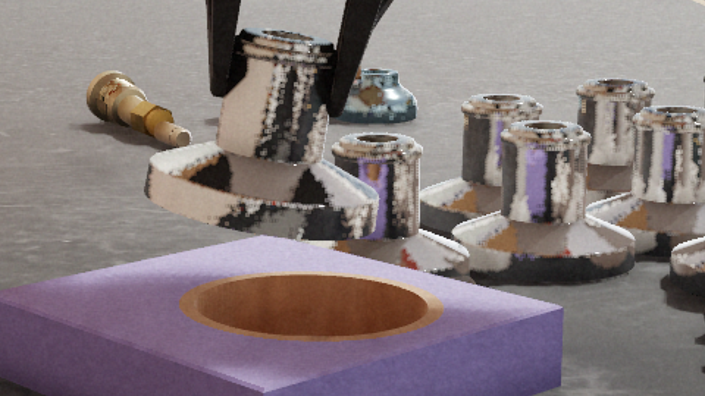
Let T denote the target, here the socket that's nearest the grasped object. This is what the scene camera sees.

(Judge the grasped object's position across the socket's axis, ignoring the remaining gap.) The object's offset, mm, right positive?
-12.7 mm

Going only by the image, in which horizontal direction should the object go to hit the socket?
Rightward

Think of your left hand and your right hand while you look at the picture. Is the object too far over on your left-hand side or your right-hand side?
It's too far over on the left-hand side.

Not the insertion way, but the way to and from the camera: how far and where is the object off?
4.4 mm too close to the camera

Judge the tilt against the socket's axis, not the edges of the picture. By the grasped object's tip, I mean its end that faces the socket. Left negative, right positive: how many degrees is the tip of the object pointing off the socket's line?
-9°
